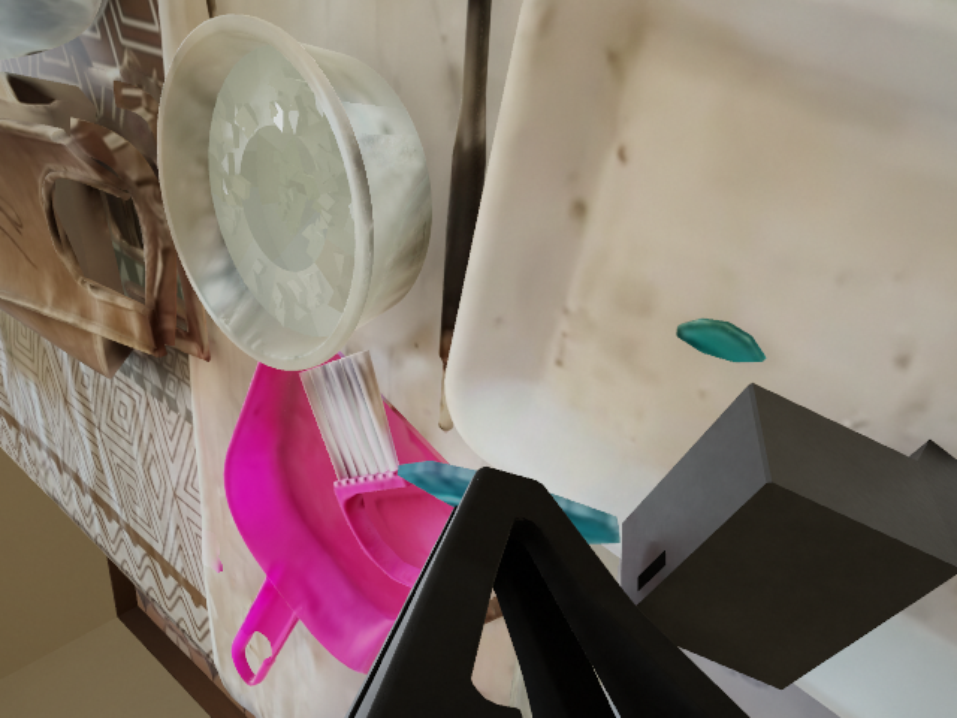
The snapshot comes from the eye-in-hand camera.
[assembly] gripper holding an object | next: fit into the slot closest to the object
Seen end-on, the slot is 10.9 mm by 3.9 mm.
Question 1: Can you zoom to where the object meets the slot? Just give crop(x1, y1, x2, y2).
crop(540, 480, 690, 630)
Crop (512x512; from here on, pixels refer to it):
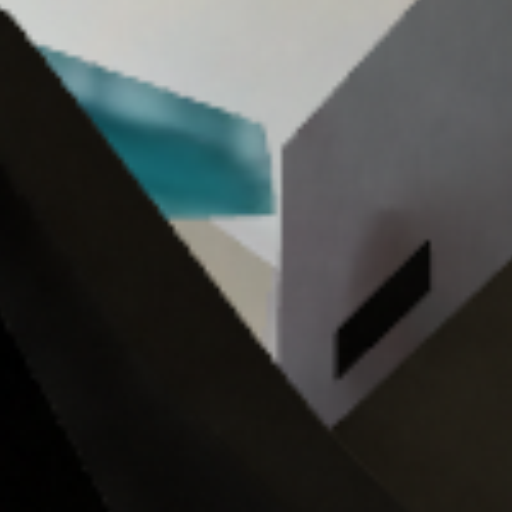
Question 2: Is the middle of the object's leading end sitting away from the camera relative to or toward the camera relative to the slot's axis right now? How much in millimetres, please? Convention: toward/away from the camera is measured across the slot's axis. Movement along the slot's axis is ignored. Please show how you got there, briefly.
Leading end at [277, 190], slot at [382, 310]
Gap along the axis ≈ 6.3 mm
Pushed straight in, it lands at [365, 228]
Its miss has a component of 45.2 px away from the camera
Scale that way ≈ 6.9 px/mm
Offset = 45.2 / 6.9 = 6.6 mm
Answer: Away, 6.6 mm
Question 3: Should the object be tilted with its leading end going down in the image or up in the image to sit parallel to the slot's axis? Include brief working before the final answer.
Leading end at [277, 190]
10 mm back along its center line: [138, 147]
If it were straight, that would be at [137, 129]
The difference has a component of 16.8 px down in the image
At about 16.16 px/mm, that's 16.8 / 16.16 = 1.0 mm
Its back end leans asin(1.0 / 10) = 6° that way, so its leading end points up in the image
Answer: Down
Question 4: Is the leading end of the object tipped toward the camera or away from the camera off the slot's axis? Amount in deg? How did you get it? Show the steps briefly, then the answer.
If it were straight, the object would be seen about 68° from end-on
It's seen about 62° from end-on
Its back end leans 68 - 62 = 6° toward the camera, so its leading end points away from the camera
Answer: Away, 6 degrees
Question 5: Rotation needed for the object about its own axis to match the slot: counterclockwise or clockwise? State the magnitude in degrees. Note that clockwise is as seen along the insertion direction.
Clockwise, 5 degrees
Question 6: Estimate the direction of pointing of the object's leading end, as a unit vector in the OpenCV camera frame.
[0.92, 0.32, 0.24]
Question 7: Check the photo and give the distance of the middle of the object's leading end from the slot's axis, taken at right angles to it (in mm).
7.8 mm
